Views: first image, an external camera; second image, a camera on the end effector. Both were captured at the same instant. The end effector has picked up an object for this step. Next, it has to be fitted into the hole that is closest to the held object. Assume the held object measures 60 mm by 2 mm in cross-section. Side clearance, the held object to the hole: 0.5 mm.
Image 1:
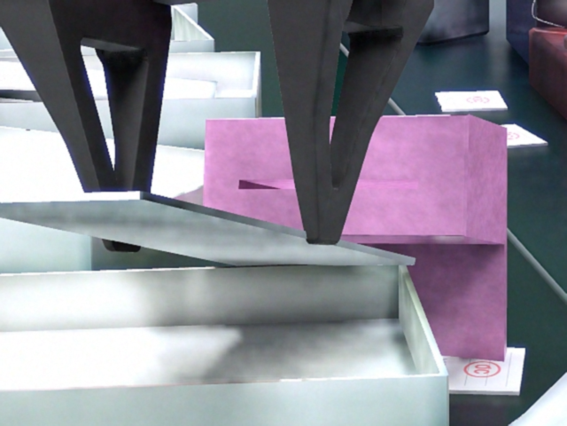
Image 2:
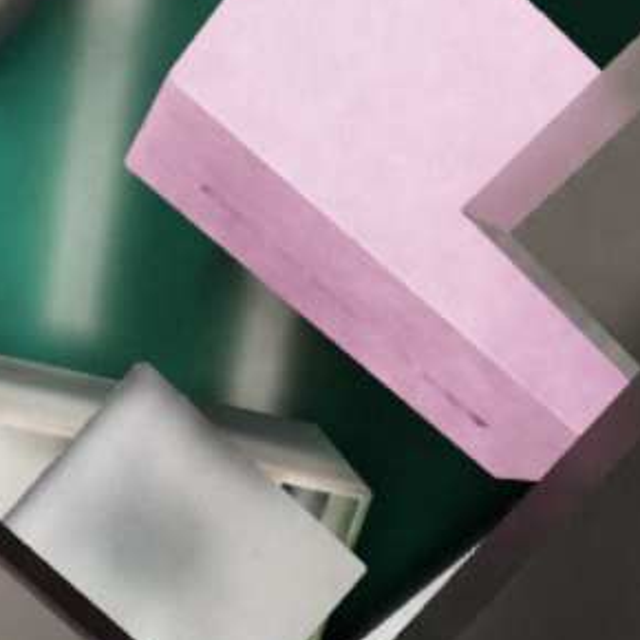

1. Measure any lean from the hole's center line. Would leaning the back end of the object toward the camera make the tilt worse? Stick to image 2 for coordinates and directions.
Yes
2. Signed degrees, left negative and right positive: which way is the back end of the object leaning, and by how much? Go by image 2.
-4°
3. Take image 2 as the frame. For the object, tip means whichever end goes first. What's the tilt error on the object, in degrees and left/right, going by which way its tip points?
4° right
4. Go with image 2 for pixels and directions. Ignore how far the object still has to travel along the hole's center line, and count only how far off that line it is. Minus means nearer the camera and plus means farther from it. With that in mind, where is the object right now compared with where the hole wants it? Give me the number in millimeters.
+27.7 mm
